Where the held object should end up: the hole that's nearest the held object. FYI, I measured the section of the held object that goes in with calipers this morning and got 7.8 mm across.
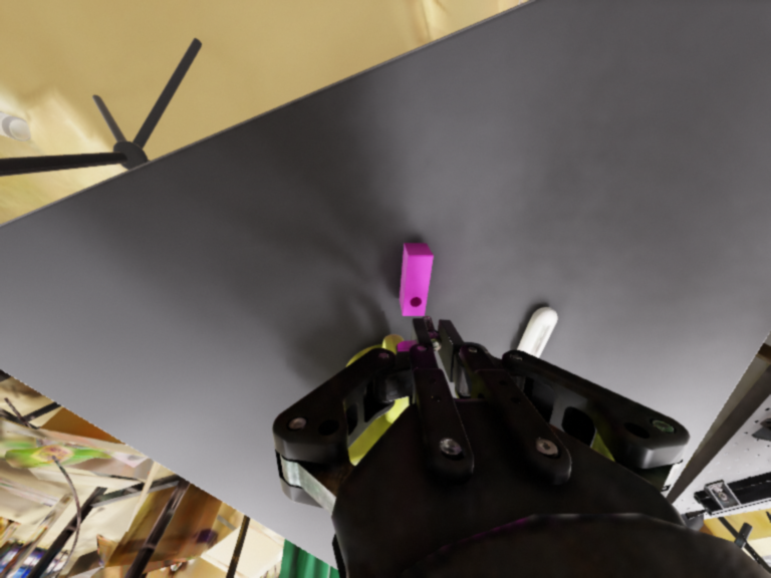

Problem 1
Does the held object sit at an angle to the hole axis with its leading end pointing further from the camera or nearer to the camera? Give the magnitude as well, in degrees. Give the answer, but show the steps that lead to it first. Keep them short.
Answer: Leading end at [426, 320]
20 mm back along its center line: [431, 340]
If it were straight, that would be at [432, 339]
The difference has a component of 0.4 px further from the camera
At about 1.17 px/mm, that's 0.4 / 1.17 = 0.3 mm
Its tail end leans asin(0.3 / 20) = 1° that way, so its leading end points nearer to the camera
Final answer: nearer, 1 degree
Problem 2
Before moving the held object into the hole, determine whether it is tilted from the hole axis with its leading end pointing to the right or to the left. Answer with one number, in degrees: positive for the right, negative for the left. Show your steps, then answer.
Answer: Leading end at [426, 320]
20 mm back along its center line: [431, 340]
If it were straight, that would be at [432, 339]
The difference has a component of 0.9 px to the left
At about 1.6 px/mm, that's 0.9 / 1.6 = 0.6 mm
Its tail end leans asin(0.6 / 20) = 2° that way, so its leading end points to the right
Final answer: 2
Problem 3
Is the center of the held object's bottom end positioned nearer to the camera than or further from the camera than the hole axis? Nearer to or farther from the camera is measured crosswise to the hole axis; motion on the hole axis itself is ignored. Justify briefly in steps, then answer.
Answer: Leading end at [426, 320], hole at [415, 302]
Gap along the axis ≈ 11.8 mm
Pushed straight in, it lands at [422, 310]
Its miss has a component of 10.0 px further from the camera
Scale that way ≈ 1.11 px/mm
Offset = 10.0 / 1.11 = 9.0 mm
Final answer: further
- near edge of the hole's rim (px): [414, 297]
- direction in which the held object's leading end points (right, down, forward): [-0.04, -0.53, 0.85]
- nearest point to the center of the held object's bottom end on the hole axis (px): [418, 311]
